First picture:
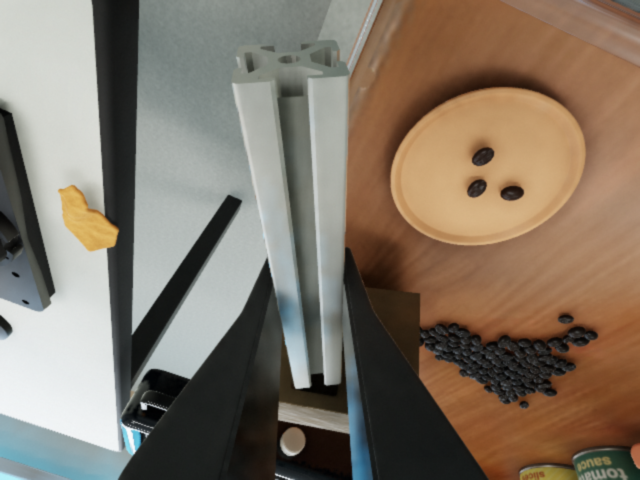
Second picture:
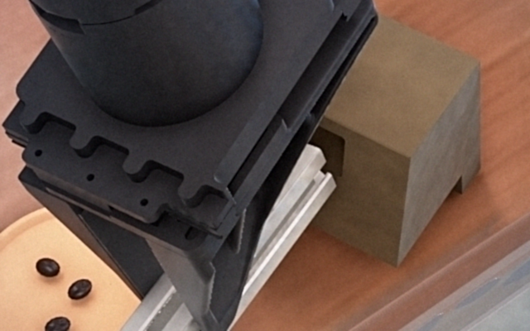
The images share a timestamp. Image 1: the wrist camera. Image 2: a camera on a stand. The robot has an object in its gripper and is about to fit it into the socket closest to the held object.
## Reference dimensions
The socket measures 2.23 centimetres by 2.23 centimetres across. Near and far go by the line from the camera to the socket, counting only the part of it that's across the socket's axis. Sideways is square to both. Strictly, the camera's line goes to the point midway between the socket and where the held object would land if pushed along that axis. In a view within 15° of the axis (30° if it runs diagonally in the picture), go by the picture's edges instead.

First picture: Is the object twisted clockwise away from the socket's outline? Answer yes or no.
No
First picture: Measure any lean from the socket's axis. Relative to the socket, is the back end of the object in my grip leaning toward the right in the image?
Yes
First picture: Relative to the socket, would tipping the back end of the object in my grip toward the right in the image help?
No
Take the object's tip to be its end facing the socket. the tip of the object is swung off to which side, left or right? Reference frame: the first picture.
left
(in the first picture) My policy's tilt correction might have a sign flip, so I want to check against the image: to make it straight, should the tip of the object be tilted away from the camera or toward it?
The tip should be tilted away from the camera.
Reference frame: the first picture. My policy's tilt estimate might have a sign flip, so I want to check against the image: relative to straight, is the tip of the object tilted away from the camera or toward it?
The tip is tilted toward the camera.
